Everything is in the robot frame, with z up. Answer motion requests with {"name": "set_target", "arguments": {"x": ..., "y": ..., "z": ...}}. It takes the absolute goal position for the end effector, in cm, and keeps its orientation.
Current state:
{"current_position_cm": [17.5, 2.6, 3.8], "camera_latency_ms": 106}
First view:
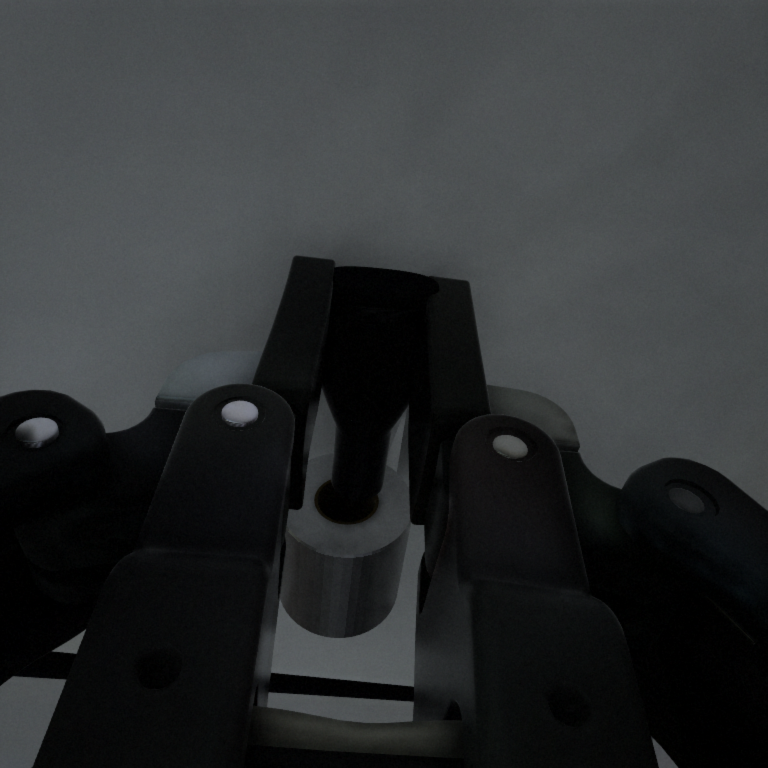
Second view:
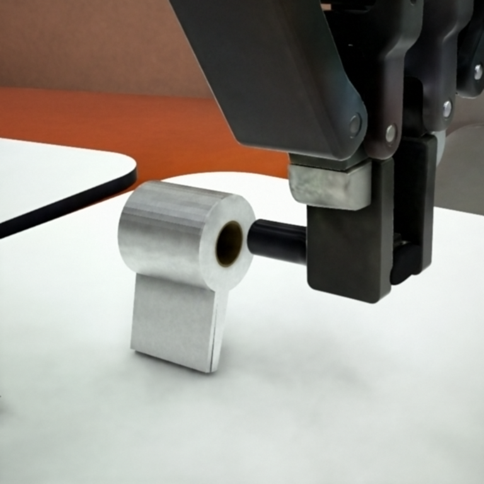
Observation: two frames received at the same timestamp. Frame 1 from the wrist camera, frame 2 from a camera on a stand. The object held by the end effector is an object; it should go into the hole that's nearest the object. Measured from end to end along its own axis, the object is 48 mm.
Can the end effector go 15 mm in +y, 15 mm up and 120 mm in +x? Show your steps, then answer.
Now at [17.5, 2.6, 3.8]
Move by [12.0, 1.5, 1.5]
x: 17.5 + 12.0 = 29.5
y: 2.6 + 1.5 = 4.1
z: 3.8 + 1.5 = 5.3
Answer: {"name": "set_target", "arguments": {"x": 29.5, "y": 4.1, "z": 5.3}}
